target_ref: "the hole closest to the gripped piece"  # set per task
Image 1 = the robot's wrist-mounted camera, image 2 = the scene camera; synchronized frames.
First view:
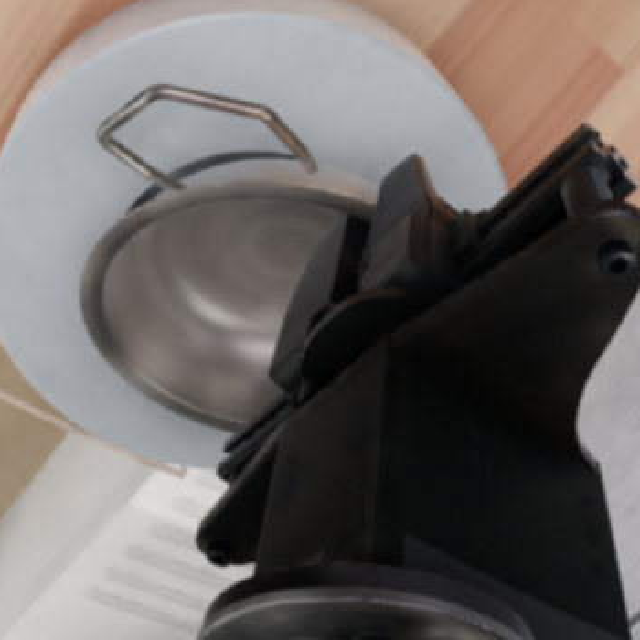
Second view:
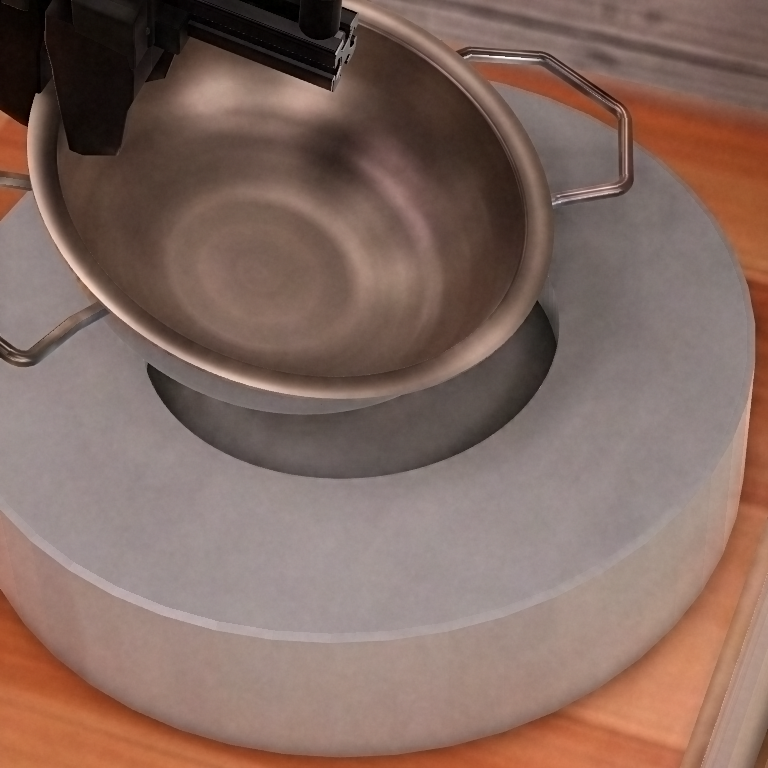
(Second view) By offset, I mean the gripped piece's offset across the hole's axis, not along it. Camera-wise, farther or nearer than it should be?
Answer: Farther

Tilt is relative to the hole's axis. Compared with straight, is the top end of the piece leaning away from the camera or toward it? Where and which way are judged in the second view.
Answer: Toward

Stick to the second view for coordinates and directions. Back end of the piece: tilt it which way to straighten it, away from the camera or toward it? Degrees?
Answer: Away from the camera, 9.0°

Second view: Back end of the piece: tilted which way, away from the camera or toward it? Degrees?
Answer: Toward the camera, 9.0°

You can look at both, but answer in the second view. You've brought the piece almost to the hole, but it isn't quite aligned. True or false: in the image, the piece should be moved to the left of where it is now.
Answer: False

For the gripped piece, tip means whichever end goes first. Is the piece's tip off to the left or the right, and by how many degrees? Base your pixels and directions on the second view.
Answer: The left, 16.4°

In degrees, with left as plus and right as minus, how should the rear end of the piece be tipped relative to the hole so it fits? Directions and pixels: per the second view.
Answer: +16.4°
